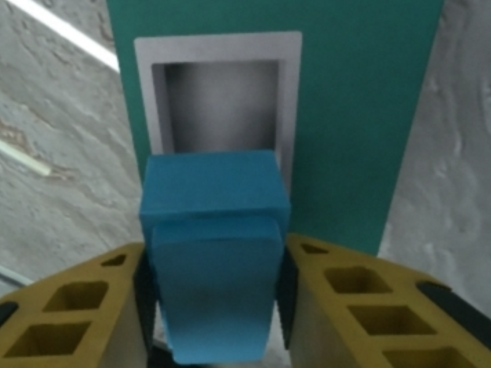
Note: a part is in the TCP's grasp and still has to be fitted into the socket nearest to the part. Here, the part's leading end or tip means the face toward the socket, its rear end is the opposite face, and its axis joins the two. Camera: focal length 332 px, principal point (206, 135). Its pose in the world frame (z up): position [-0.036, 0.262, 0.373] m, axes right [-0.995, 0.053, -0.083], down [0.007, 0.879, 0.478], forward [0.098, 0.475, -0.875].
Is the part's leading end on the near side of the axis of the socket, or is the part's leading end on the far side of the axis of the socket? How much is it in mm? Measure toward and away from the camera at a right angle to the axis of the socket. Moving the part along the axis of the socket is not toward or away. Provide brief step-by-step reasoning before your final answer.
Leading end at (213, 232), socket at (221, 169)
Gap along the axis ≈ 8.4 mm
Pushed straight in, it lands at (215, 214)
Its miss has a component of 45.1 px to the far side
Scale that way ≈ 2.51 px/mm
Offset = 45.1 / 2.51 = 18.0 mm
So: far side, 18.0 mm
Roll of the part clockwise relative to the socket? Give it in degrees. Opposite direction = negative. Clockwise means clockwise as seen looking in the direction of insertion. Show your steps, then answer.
Across its leading end, its midline runs from (161, 235) to (264, 230)
Matched to the socket, that would run from (162, 236) to (265, 229)
So it's rolled about 2° clockwise
So: 2
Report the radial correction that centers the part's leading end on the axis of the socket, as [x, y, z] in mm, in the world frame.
[-2.8, -17.8, 0.0]
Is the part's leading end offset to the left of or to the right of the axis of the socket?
left
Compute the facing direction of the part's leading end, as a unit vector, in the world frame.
[0.11, -0.13, -0.99]
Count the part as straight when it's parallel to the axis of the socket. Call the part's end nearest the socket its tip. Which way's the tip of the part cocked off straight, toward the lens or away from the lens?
Toward
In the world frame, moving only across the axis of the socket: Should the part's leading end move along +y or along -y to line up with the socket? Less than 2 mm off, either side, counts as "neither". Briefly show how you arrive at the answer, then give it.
Move right ≈ 0.9 mm, along [-0.99, 0.10, 0.00]
Move to the far side ≈ -18.0 mm, along [0.10, 0.99, 0.00]
y: 0.9 × 0.1 + -18.0 × 0.99 = -17.7 mm
So: -y
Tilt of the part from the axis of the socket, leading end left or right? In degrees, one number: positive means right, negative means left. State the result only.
-7
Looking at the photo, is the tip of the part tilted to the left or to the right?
To the left.
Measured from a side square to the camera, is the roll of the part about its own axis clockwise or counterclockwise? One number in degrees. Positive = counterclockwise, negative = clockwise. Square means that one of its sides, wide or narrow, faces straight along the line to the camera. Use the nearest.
-1
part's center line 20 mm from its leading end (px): (217, 296)
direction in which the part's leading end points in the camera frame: [-0.03, -0.58, 0.81]
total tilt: 10 degrees
